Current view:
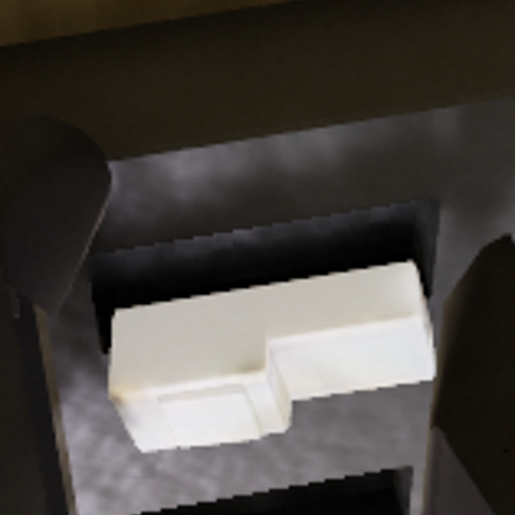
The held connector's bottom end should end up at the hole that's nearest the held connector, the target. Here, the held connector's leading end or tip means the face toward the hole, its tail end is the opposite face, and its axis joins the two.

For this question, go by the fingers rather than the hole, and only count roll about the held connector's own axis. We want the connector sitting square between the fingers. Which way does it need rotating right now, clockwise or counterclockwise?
It needs rotating clockwise, by 11.9°.
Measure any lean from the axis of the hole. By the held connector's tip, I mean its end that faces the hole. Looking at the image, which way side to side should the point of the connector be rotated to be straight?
Left
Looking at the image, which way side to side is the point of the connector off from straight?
Right
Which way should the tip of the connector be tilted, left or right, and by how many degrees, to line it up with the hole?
Left, 10.9 degrees
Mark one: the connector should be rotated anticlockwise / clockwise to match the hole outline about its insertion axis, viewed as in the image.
clockwise
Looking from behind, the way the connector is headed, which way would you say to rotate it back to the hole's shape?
Clockwise.
